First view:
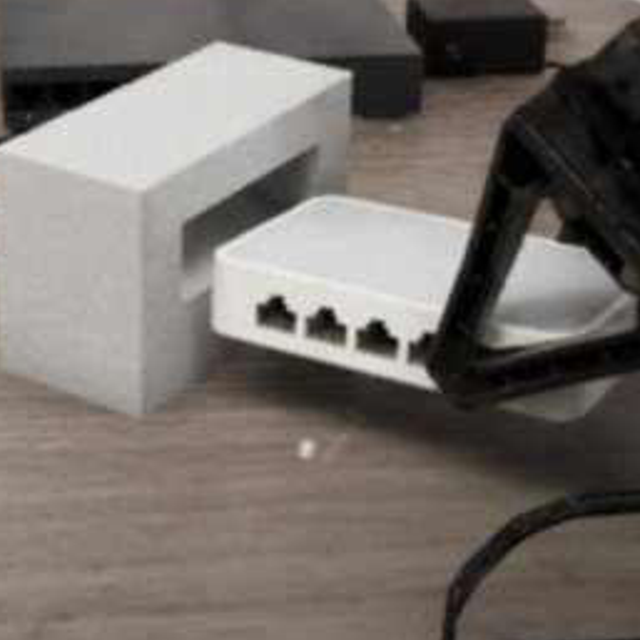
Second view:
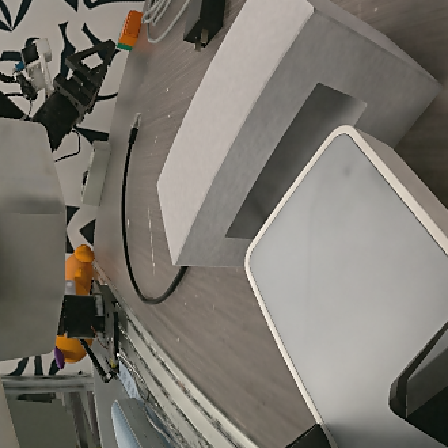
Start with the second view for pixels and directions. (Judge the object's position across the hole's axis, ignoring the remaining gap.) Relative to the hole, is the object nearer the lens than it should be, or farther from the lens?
Farther
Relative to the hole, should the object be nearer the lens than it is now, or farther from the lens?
Nearer
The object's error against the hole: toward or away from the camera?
Away
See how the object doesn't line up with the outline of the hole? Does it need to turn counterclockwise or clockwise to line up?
counterclockwise
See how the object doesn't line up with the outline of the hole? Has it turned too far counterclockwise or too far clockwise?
clockwise
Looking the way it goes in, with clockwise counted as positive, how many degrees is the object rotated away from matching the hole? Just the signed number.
+6
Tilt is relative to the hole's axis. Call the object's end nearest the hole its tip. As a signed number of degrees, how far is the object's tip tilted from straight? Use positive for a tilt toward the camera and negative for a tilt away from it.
-3°
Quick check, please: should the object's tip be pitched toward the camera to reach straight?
Yes
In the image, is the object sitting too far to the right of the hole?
Yes
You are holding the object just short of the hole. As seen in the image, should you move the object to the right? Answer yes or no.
No
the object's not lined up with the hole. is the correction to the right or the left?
to the left
